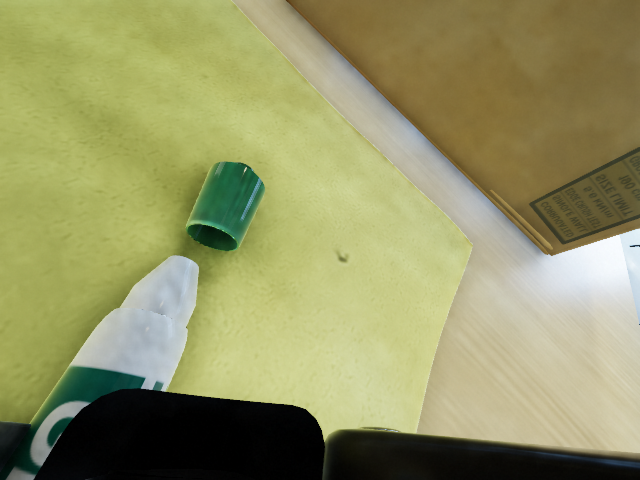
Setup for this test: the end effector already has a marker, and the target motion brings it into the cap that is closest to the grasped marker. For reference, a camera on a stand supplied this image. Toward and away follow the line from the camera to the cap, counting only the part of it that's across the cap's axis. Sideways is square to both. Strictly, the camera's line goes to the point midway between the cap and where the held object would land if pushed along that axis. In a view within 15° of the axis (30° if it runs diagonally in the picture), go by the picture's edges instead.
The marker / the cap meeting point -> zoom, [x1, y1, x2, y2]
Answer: [20, 140, 300, 420]
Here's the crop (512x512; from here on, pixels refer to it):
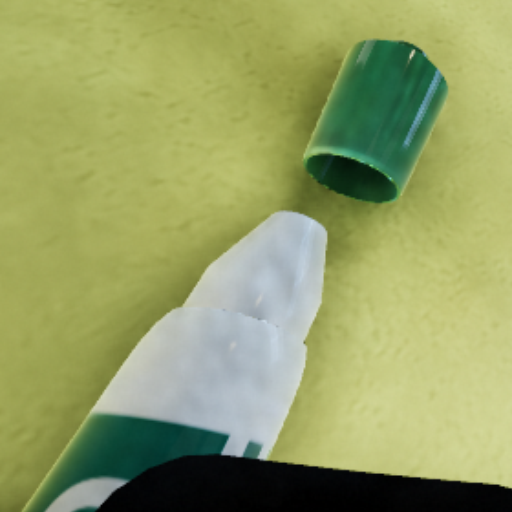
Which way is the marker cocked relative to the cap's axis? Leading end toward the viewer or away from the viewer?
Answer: away
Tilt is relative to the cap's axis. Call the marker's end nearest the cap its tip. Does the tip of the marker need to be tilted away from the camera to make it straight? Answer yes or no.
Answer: no
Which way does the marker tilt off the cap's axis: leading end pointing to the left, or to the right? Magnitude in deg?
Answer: right, 2°
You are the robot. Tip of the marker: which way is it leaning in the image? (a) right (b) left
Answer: a
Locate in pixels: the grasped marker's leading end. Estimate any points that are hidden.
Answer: x=299, y=227
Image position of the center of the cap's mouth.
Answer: x=352, y=179
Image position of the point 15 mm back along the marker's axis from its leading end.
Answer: x=246, y=323
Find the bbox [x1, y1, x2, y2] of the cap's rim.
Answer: [305, 154, 397, 202]
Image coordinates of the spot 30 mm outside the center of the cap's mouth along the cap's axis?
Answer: x=265, y=375
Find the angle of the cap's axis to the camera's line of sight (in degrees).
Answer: 66°
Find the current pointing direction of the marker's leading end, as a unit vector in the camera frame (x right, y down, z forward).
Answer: [0.10, -0.76, 0.64]
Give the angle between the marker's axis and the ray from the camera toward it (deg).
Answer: 64°
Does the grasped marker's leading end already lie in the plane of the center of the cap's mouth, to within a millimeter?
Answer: no
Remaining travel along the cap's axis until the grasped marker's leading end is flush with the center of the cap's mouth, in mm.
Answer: 10.0 mm
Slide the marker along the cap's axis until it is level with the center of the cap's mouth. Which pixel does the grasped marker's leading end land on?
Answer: x=326, y=171
